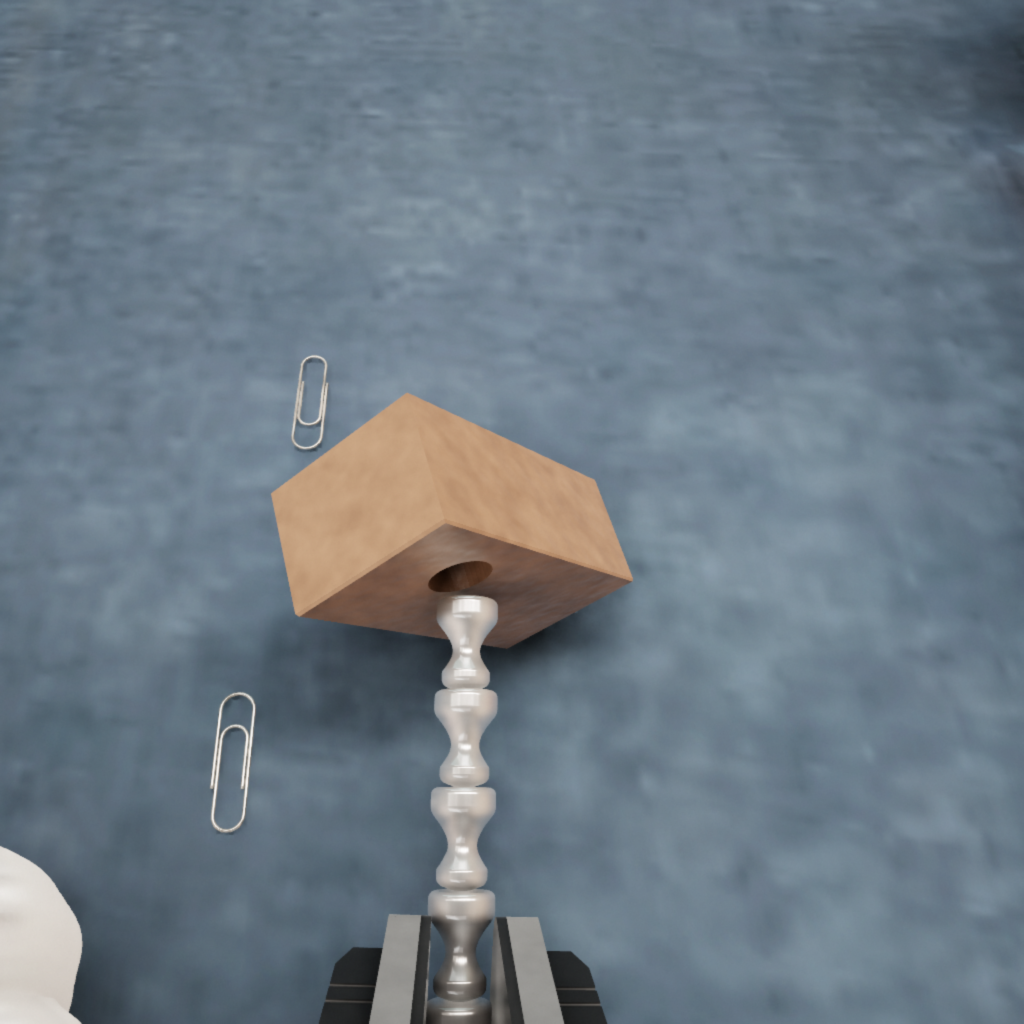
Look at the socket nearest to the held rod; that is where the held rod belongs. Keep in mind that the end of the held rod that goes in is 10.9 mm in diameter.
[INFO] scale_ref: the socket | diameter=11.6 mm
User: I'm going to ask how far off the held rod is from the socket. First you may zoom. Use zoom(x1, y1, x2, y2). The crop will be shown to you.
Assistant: zoom(310, 480, 660, 830)
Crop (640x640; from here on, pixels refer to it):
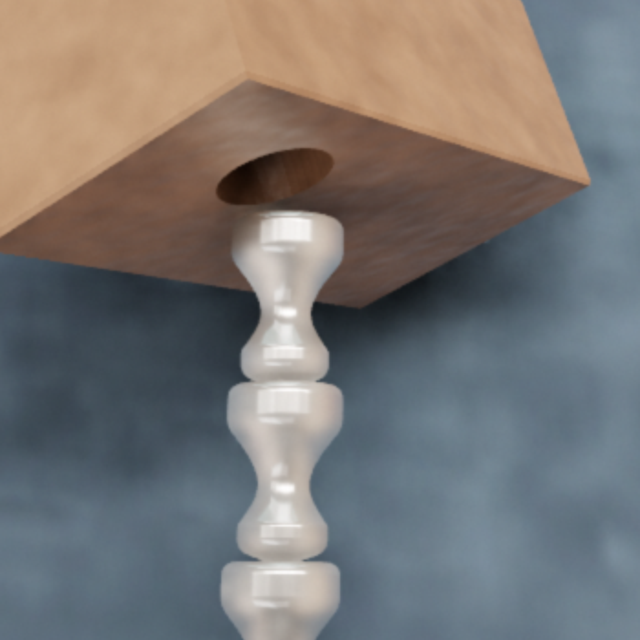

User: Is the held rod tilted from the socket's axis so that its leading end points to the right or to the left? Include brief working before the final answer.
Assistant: Leading end at [288, 220]
30 mm back along its center line: [280, 538]
If it were straight, that would be at [375, 518]
The difference has a component of 98.3 px to the left
At about 11.0 px/mm, that's 98.3 / 11.0 = 8.9 mm
Its rear end leans asin(8.9 / 30) = 17° that way, so its leading end points to the right
Final answer: right

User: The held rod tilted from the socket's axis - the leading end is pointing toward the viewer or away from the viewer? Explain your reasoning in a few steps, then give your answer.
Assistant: If it were straight, the held rod would be seen about 69° from end-on
It's seen about 78° from end-on
Its rear end leans 78 - 69 = 9° away from the viewer, so its leading end points toward the viewer
Final answer: toward

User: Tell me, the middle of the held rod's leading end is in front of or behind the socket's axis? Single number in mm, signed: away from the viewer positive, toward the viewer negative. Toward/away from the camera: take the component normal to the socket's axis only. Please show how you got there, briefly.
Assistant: Leading end at [288, 220], socket at [275, 177]
Gap along the axis ≈ 2.3 mm
Pushed straight in, it lands at [282, 199]
Its miss has a component of 23.2 px away from the viewer
Scale that way ≈ 3.92 px/mm
Offset = 23.2 / 3.92 = 5.9 mm
Final answer: 5.9

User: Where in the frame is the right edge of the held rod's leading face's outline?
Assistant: [343, 220]

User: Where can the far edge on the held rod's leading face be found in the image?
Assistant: [293, 232]

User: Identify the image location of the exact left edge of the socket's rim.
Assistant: [216, 195]

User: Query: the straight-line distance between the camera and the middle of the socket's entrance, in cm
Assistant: 16.0 cm

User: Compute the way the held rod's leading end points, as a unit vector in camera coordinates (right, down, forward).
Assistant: [0.01, -0.95, 0.31]

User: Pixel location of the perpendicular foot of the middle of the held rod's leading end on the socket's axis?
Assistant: [281, 198]
